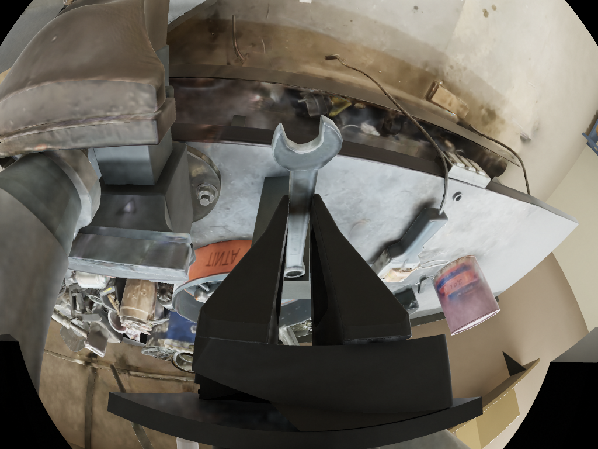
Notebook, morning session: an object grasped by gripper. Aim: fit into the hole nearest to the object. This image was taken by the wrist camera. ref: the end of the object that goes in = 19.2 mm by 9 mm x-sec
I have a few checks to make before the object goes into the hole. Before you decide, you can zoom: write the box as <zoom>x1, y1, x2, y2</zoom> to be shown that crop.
<zoom>250, 190, 350, 290</zoom>
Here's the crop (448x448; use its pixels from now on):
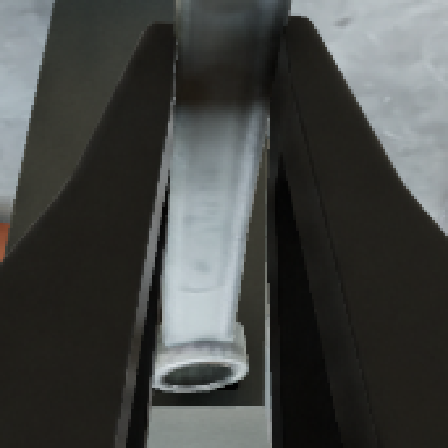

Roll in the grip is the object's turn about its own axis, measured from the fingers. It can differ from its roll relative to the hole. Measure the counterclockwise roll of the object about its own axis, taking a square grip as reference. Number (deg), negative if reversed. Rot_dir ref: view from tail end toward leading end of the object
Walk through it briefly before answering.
Across its leading end, its midline runs from [168, 373] to [219, 368]
Square in the fingers, that would run from [168, 369] to [219, 372]
So it's rolled about 8° counterclockwise
So: 8

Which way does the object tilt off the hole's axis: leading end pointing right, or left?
Left

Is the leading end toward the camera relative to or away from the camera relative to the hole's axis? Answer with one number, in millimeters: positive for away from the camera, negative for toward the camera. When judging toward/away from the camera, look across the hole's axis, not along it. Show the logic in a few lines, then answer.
Leading end at [193, 371], hole at [187, 367]
Gap along the axis ≈ 4.2 mm
Pushed straight in, it lands at [195, 381]
Its miss has a component of 15.2 px toward the camera
Scale that way ≈ 4.31 px/mm
Offset = 15.2 / 4.31 = 3.5 mm
So: -3.5

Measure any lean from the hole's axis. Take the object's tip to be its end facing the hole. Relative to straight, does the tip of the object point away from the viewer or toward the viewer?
away

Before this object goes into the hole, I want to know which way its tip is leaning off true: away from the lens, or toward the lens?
Away from the lens

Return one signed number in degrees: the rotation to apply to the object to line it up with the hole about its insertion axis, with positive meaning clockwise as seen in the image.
9

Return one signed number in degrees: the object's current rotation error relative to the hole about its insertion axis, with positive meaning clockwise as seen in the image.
-9
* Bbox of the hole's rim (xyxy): [134, 343, 240, 390]
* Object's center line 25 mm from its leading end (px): [199, 326]
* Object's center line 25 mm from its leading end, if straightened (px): [179, 304]
